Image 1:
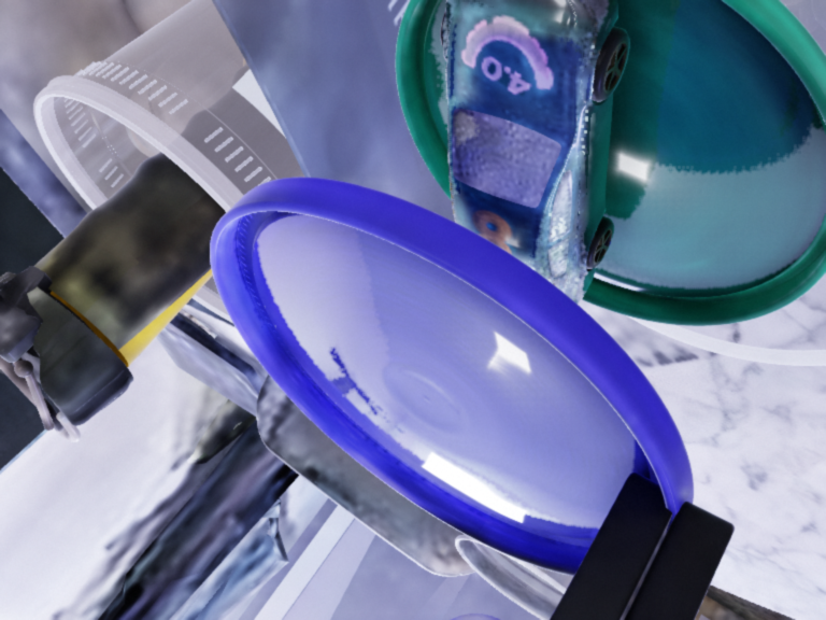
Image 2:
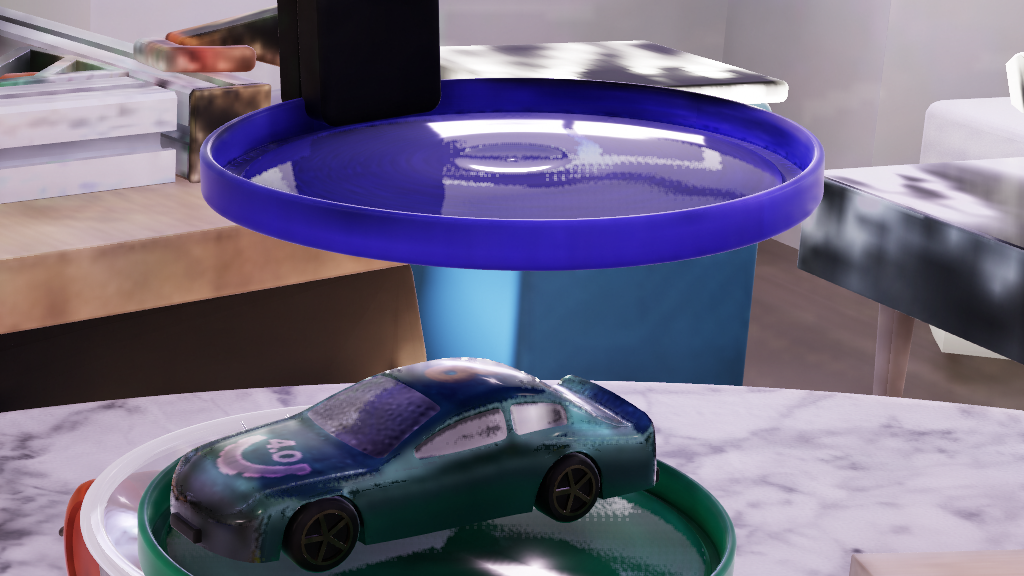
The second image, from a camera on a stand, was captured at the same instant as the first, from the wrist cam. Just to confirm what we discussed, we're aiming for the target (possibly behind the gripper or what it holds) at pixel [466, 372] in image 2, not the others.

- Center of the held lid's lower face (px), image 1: (439, 380)
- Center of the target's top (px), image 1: (489, 234)
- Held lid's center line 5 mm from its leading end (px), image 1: (423, 403)
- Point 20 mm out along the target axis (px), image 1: (425, 318)
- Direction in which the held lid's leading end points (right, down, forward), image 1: [0.56, -0.69, 0.46]
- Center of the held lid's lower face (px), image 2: (511, 188)
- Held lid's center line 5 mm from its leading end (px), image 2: (511, 153)
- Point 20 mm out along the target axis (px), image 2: (475, 234)
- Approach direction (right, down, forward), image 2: [-0.07, 0.96, 0.27]
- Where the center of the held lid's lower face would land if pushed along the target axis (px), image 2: (499, 354)
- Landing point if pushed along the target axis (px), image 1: (516, 275)

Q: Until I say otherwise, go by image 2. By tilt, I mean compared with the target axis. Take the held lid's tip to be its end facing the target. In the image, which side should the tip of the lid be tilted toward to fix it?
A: Left

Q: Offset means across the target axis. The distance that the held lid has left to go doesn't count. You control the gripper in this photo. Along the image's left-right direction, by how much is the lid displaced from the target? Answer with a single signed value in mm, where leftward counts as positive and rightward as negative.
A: -4.6 mm

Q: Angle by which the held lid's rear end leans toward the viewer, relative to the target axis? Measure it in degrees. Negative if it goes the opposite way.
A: 1

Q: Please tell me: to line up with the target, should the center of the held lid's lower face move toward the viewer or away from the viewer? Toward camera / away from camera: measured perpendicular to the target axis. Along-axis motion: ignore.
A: Toward

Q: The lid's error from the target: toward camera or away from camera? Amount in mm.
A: Away from camera, 9.1 mm.
